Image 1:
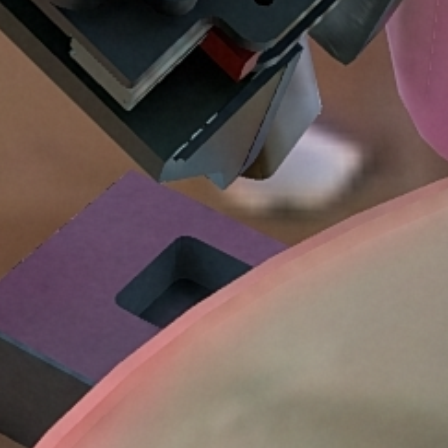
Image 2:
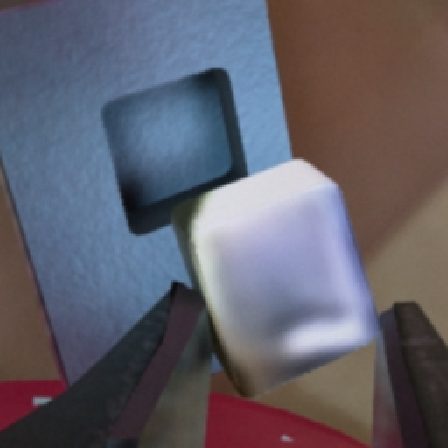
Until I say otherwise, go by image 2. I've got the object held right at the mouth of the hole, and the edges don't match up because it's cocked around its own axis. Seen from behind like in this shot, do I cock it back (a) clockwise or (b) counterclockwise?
a
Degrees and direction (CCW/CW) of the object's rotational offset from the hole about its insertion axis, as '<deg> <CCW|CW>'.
3.5 CCW
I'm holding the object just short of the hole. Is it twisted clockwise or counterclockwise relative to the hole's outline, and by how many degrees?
Counterclockwise, 3.5 degrees.
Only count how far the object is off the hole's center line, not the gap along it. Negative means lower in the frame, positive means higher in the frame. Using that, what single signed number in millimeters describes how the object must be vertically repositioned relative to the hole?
+2 mm
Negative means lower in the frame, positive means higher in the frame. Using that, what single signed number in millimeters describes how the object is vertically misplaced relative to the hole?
-2 mm
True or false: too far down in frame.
True
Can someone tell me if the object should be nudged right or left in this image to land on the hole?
It should be nudged left.
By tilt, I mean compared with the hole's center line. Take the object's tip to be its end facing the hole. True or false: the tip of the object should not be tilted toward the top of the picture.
False
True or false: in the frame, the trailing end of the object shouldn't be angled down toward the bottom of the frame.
False
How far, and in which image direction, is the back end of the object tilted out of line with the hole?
5.7° to the left
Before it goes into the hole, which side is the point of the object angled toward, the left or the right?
It's angled toward the right.
